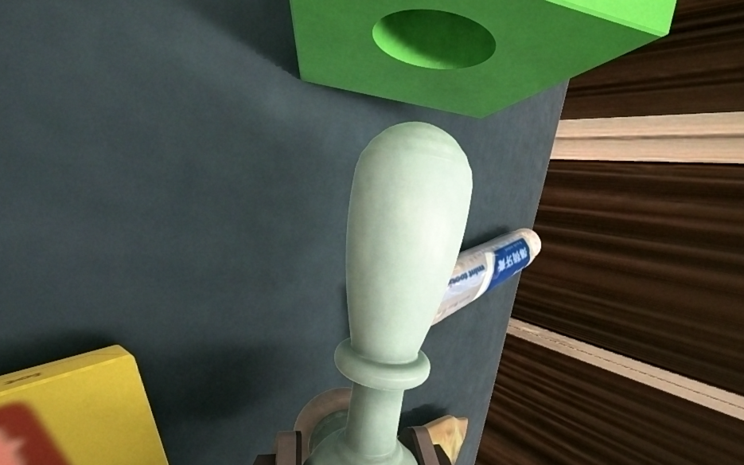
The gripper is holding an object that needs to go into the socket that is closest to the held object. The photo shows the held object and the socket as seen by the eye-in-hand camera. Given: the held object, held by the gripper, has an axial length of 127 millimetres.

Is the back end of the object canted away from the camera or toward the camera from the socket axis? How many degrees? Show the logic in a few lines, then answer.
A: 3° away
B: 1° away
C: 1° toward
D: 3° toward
If it were straight, the object would be seen about 77° from end-on
It's seen about 74° from end-on
Its back end leans 77 - 74 = 3° toward the camera, so its leading end points away from the camera
So: D

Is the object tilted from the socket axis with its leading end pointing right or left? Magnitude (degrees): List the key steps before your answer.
Leading end at (423, 124)
50 mm back along its center line: (391, 306)
If it were straight, that would be at (396, 305)
The difference has a component of 4.6 px left
At about 3.53 px/mm, that's 4.6 / 3.53 = 1.3 mm
Its back end leans asin(1.3 / 50) = 1° that way, so its leading end points right
So: 1° right

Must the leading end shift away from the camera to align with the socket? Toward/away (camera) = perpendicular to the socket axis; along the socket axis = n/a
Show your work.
Leading end at (423, 124), socket at (433, 44)
Gap along the axis ≈ 21.8 mm
Pushed straight in, it lands at (436, 35)
Its miss has a component of 9.0 px toward the camera
Scale that way ≈ 1.87 px/mm
Offset = 9.0 / 1.87 = 4.8 mm
So: yes

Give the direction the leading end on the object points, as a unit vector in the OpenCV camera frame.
[0.17, -0.98, -0.10]

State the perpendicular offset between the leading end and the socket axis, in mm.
4.8
